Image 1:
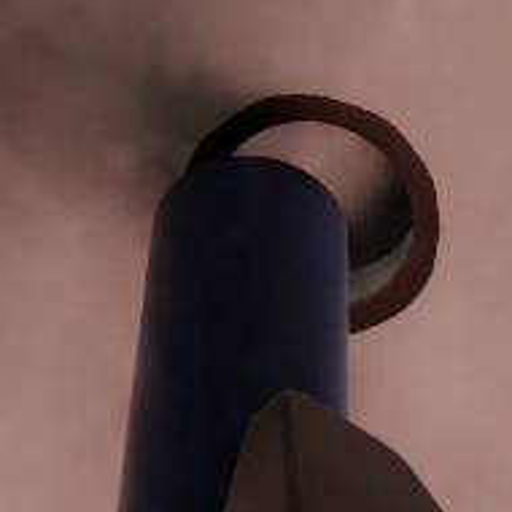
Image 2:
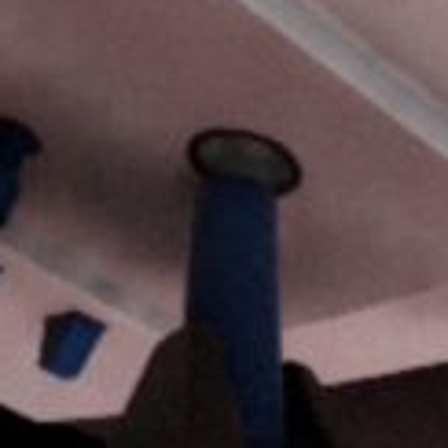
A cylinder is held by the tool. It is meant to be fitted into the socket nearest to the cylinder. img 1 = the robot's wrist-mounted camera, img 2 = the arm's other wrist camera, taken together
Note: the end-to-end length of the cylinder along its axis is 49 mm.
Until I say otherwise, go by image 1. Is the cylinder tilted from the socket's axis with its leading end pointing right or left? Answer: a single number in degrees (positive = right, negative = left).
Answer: -11

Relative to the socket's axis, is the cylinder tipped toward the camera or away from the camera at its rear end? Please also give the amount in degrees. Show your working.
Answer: Leading end at (249, 233)
20 mm back along its center line: (240, 398)
If it were straight, that would be at (204, 341)
The difference has a component of 43.1 px away from the camera
At about 12.22 px/mm, that's 43.1 / 12.22 = 3.5 mm
Its rear end leans asin(3.5 / 20) = 10° that way, so its leading end points toward the camera
Answer: Away, 10 degrees
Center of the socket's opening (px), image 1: (311, 218)
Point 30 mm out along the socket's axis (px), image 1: (252, 383)
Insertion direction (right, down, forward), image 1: [0.19, -0.23, 0.95]
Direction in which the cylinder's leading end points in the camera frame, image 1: [0.06, -0.45, 0.89]
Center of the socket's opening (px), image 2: (243, 164)
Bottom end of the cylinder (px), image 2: (233, 200)
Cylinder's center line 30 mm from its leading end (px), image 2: (231, 345)
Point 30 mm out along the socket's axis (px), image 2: (200, 311)
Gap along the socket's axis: 5.4 mm
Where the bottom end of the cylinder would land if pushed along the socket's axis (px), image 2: (240, 176)
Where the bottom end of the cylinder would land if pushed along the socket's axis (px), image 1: (260, 207)

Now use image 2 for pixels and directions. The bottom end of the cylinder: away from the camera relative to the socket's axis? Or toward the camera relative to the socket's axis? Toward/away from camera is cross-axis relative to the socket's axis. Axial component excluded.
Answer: Away

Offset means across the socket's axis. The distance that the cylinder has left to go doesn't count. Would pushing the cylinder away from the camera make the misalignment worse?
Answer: Yes
